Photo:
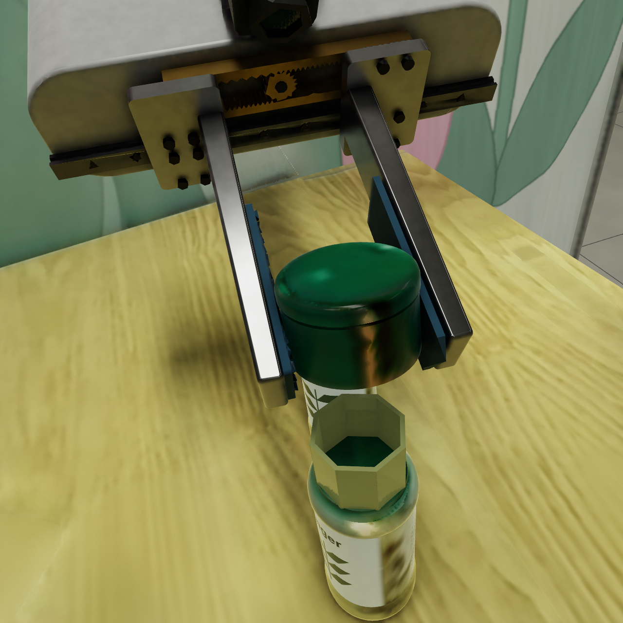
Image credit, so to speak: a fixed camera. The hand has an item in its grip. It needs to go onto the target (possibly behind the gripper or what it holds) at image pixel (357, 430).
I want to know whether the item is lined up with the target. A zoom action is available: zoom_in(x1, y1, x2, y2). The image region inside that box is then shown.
zoom_in(160, 190, 530, 560)
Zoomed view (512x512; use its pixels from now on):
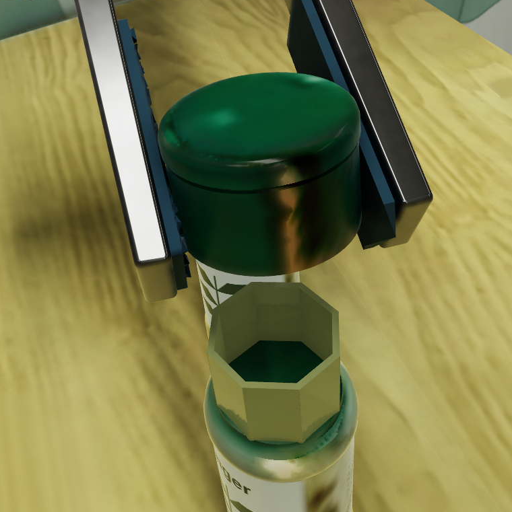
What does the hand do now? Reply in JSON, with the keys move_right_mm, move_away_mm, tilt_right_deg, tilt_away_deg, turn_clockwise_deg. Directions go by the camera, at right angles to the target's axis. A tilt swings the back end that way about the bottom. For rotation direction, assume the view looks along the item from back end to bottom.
{"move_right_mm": -1.0, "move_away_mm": -5.8, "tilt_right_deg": 2, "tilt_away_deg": -9, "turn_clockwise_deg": 0}
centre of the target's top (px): (273, 332)
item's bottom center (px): (269, 219)
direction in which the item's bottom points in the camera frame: [0.14, 0.85, 0.51]
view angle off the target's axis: 37 degrees
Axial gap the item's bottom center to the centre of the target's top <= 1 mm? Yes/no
no
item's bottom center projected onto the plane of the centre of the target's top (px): (276, 309)
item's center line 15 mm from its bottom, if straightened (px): (264, 158)
